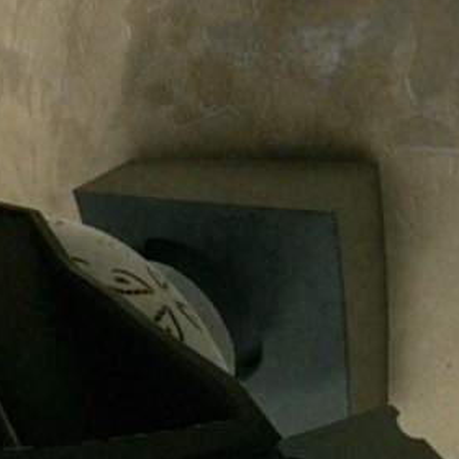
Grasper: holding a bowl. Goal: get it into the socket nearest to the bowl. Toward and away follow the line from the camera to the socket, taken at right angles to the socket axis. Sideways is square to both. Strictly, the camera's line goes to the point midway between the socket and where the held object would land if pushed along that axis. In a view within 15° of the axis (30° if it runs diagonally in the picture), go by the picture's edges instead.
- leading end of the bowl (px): [177, 329]
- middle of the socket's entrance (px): [185, 316]
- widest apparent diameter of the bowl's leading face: 153 px
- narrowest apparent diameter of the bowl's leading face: 80 px
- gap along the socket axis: 10.3 mm
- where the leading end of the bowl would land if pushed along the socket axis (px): [196, 311]
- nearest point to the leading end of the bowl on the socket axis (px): [166, 333]
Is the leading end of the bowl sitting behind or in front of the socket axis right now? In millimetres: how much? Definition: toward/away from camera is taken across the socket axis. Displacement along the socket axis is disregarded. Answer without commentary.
in front, 6.8 mm
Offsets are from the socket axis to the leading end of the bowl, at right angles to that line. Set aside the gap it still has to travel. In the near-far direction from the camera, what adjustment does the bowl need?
Move it farther from the camera.
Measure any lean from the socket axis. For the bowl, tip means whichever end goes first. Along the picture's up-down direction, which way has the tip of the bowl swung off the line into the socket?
Downward
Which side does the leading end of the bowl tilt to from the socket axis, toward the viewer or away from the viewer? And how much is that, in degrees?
toward, 2°
